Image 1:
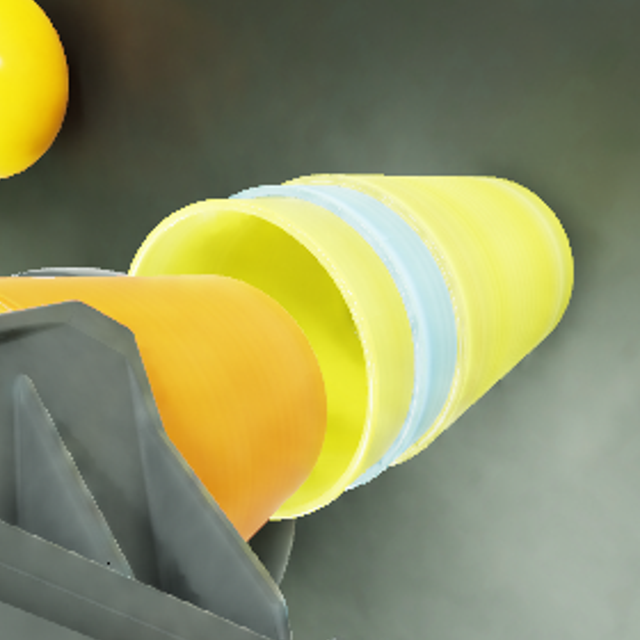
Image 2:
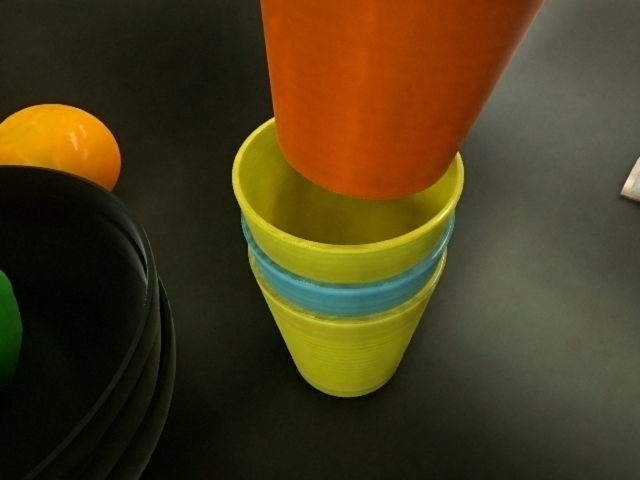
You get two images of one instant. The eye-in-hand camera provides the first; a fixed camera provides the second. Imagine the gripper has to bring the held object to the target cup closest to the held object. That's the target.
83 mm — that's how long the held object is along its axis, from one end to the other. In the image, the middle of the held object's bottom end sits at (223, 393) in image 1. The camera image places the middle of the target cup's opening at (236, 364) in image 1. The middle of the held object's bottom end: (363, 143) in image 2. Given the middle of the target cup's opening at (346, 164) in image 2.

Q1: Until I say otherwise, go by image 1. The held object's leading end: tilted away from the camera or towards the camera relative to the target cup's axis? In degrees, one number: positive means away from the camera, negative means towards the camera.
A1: 8

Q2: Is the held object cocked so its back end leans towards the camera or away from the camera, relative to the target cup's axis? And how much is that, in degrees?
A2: towards, 8°

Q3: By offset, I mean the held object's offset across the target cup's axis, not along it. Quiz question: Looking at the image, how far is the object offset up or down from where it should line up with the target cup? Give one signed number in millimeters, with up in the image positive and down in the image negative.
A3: -5.2 mm
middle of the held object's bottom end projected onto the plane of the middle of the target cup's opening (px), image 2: (362, 172)

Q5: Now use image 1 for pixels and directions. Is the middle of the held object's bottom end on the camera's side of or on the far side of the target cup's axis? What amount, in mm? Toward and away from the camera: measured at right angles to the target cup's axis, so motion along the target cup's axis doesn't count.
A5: camera's side, 4.3 mm
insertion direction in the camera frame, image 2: [0.04, 0.67, 0.74]
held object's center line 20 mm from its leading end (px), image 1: (171, 415)
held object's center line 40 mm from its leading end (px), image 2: (388, 19)
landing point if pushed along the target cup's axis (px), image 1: (257, 380)
